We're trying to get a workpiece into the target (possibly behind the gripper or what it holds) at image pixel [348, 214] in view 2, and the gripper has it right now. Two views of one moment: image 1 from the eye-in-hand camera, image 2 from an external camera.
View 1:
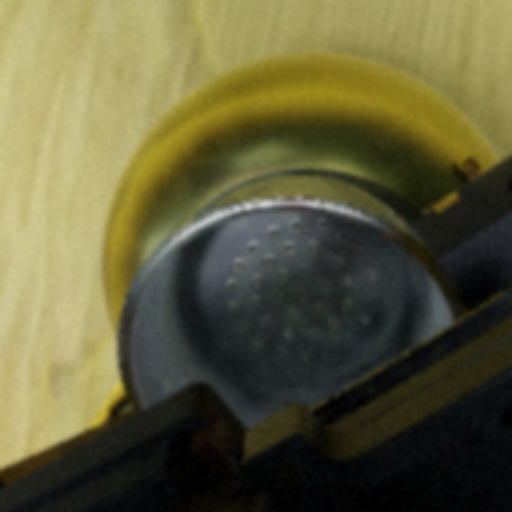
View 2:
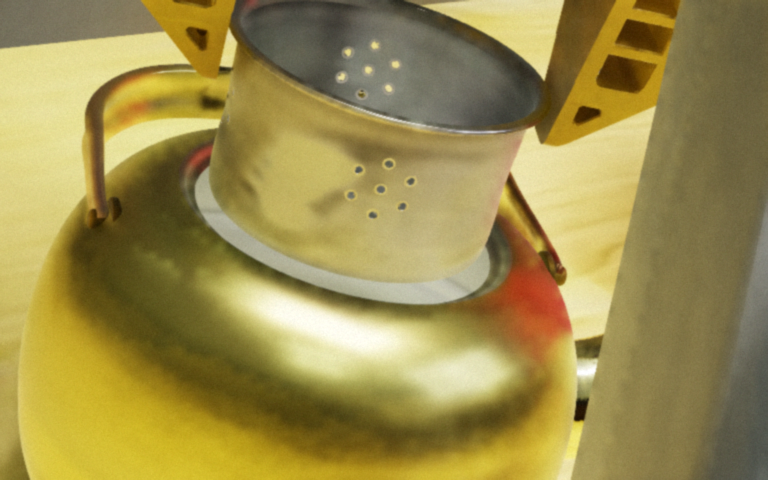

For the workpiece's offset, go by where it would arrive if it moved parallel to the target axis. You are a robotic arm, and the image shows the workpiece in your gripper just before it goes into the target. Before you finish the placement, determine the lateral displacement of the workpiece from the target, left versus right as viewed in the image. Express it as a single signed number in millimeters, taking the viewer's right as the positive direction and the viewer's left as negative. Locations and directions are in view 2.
-0.8 mm
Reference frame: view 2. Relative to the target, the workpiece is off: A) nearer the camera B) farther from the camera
A
